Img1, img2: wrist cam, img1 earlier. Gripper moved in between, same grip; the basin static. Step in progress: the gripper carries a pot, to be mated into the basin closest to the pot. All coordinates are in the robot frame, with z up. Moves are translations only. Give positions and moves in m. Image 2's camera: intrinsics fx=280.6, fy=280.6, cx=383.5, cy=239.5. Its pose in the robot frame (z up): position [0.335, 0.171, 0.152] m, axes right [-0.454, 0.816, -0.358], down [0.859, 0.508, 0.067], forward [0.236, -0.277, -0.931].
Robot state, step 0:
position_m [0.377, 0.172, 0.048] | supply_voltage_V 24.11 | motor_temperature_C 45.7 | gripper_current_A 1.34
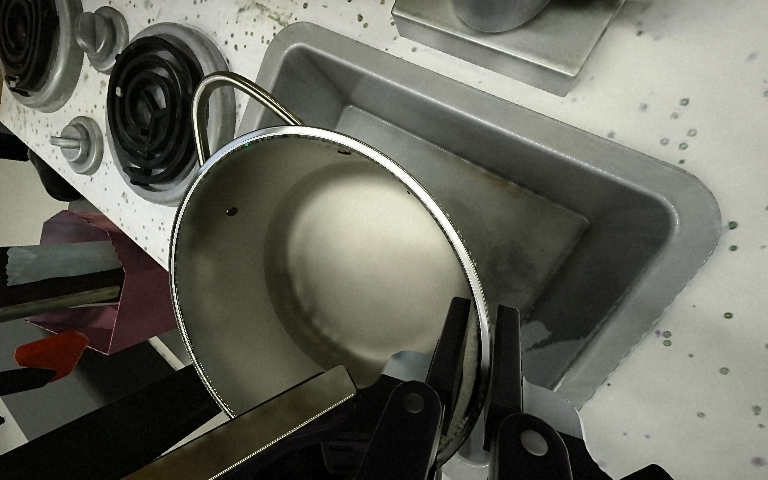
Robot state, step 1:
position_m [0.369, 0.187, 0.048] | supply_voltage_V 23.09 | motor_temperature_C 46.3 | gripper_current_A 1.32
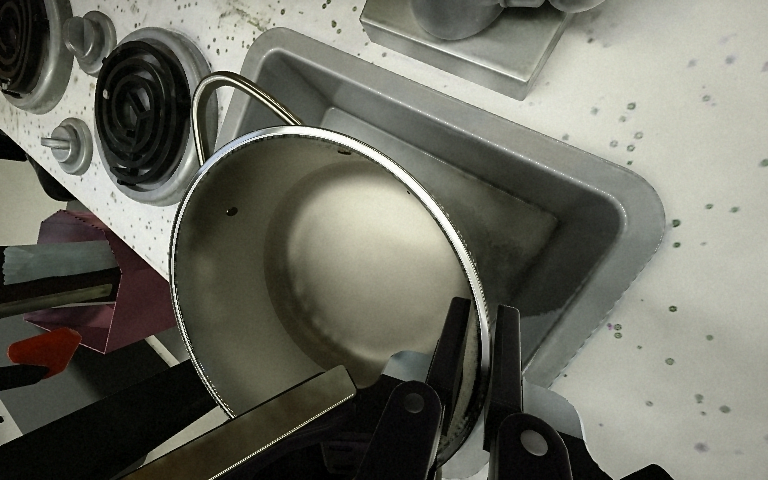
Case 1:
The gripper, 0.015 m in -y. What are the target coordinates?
[0.369, 0.172, 0.048]
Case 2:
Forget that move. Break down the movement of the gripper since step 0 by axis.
[-0.008, 0.015, 0.000]
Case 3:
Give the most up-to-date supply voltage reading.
23.09 V
